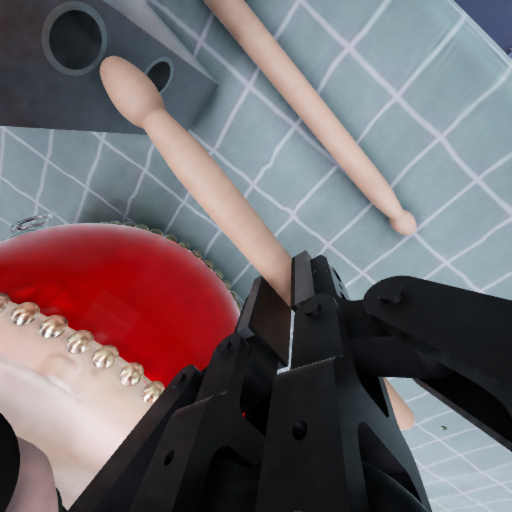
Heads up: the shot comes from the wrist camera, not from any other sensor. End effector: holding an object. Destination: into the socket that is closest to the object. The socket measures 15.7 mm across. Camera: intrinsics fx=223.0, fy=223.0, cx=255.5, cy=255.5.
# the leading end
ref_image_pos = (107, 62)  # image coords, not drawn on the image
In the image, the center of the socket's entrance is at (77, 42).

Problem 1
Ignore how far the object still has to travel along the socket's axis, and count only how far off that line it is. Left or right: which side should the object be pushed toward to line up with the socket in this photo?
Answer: left

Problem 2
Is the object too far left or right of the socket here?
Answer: right

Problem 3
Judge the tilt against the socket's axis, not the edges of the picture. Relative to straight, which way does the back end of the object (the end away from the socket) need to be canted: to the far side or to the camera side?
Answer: Camera side

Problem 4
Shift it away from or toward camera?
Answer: Toward

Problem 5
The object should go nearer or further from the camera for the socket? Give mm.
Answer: Nearer, 4 mm.
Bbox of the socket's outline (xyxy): [49, 10, 101, 69]
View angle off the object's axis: 63°
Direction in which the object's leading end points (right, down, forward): [-0.61, -0.71, -0.34]
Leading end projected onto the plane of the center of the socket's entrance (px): (90, 45)
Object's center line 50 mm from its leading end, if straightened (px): (226, 184)
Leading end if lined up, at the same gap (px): (94, 59)
